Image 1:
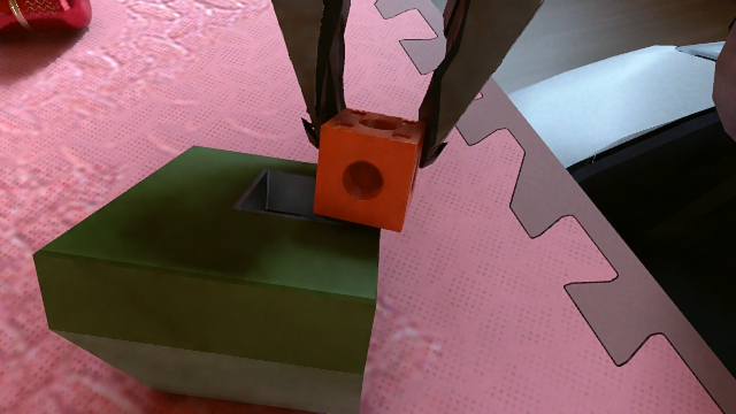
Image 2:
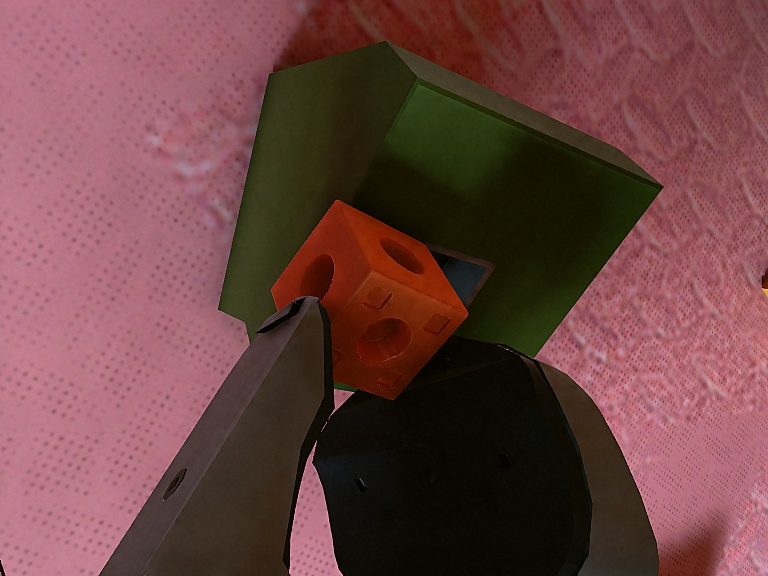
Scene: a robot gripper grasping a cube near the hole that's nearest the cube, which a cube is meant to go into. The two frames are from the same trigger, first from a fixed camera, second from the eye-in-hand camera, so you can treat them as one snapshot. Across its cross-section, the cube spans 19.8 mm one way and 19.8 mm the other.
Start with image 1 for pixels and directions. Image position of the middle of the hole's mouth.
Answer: (302, 194)
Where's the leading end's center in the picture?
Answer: (366, 205)
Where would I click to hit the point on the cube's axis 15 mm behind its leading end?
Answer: (375, 144)
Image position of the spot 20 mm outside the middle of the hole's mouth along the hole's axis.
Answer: (309, 115)
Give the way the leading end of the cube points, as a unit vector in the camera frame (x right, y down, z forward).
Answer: [-0.13, 0.89, 0.43]
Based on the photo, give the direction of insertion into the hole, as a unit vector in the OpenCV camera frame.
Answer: [-0.14, 0.90, 0.42]
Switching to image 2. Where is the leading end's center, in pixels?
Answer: (349, 266)
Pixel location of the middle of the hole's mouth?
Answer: (405, 303)
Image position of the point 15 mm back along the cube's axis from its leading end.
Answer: (375, 321)
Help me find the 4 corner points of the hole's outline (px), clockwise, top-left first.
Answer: (381, 235), (488, 267), (426, 360), (321, 339)
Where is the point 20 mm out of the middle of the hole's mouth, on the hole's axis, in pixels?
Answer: (443, 377)
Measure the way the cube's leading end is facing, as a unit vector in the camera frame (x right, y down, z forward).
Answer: [-0.30, -0.59, 0.75]
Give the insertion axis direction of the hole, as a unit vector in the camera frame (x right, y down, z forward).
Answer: [-0.30, -0.60, 0.74]
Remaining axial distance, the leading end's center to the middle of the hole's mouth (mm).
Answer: 2.2 mm
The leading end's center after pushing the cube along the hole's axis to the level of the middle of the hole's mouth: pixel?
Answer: (345, 258)
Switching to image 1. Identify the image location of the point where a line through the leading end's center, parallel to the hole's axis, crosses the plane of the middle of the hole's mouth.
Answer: (364, 213)
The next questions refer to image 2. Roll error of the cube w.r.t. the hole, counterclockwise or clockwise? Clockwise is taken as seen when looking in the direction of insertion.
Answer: Clockwise
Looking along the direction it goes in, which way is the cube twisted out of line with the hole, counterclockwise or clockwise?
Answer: It's twisted 9.4° clockwise out of line.
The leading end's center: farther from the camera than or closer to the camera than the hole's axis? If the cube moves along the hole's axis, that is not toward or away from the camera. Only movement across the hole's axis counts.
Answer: Closer
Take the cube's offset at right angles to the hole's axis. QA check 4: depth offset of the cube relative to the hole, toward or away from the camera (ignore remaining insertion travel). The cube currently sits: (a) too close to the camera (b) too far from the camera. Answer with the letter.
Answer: a
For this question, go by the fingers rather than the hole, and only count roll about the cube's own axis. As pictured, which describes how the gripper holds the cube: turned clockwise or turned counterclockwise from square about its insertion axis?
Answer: It's held turned clockwise from square.
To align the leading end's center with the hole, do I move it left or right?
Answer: Right
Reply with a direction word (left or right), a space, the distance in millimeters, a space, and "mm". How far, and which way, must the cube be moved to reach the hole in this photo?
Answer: right 6.2 mm
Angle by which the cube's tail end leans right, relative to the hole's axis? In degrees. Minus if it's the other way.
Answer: 0.5
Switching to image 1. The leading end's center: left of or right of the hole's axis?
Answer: Right
